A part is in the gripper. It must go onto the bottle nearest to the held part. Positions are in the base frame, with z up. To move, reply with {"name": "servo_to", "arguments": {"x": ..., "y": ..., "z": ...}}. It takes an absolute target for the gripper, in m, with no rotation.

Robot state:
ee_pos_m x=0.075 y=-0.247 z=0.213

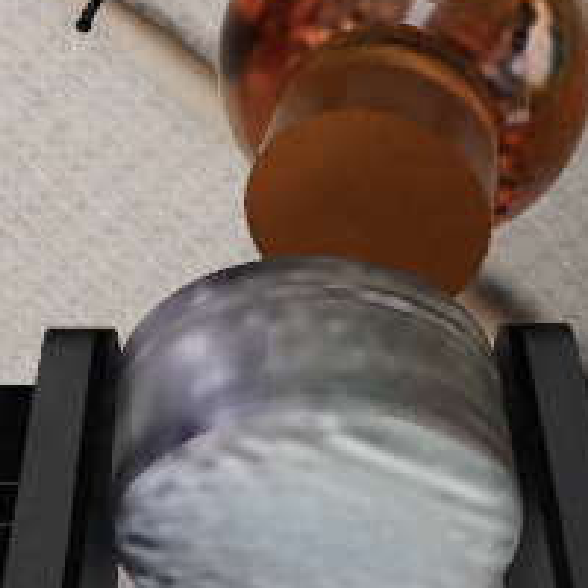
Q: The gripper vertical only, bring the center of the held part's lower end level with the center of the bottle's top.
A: {"name": "servo_to", "arguments": {"x": 0.075, "y": -0.247, "z": 0.174}}
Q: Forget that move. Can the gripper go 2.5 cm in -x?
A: {"name": "servo_to", "arguments": {"x": 0.050, "y": -0.247, "z": 0.213}}
